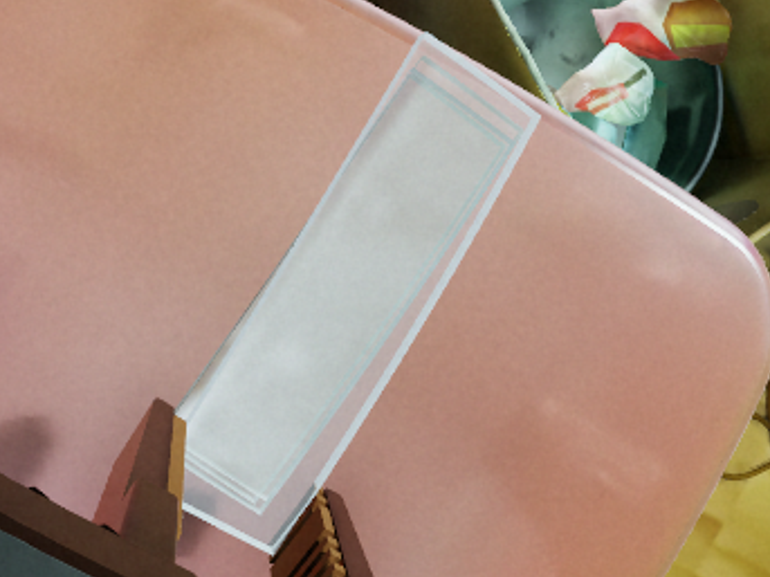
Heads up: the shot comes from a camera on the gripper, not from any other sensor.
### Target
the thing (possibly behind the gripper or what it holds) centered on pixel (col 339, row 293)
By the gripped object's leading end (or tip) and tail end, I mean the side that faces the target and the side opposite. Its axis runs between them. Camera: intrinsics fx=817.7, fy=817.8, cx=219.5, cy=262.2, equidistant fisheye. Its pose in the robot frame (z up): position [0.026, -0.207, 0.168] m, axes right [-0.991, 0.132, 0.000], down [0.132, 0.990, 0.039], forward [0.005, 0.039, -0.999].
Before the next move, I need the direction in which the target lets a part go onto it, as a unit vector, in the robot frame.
[0.00, 0.00, -1.00]
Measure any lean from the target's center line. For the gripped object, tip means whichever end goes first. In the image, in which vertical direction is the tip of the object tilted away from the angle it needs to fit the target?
Up
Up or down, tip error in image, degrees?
Up 3°
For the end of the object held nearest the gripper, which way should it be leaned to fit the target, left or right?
left
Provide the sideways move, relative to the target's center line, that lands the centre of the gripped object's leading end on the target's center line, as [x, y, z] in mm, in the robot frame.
[0.0, 0.3, 0.0]
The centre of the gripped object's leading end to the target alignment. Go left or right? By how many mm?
0.1 mm right
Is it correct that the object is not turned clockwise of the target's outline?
Yes
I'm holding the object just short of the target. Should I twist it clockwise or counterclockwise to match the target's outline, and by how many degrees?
Clockwise, 3 degrees.
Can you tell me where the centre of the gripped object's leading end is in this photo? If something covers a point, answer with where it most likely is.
[348, 296]
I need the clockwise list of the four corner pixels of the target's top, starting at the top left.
[412, 64], [518, 142], [260, 518], [150, 446]
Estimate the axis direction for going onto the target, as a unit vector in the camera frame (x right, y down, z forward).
[0.00, -0.04, 1.00]
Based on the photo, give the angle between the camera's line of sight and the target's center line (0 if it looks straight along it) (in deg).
10
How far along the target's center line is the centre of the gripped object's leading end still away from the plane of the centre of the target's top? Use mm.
Unclear from nearly end-on: probably 4 to 20 mm. A look from the side would help.
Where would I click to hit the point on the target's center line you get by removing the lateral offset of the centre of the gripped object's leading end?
[348, 298]
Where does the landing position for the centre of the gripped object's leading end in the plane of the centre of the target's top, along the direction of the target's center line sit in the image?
[339, 292]
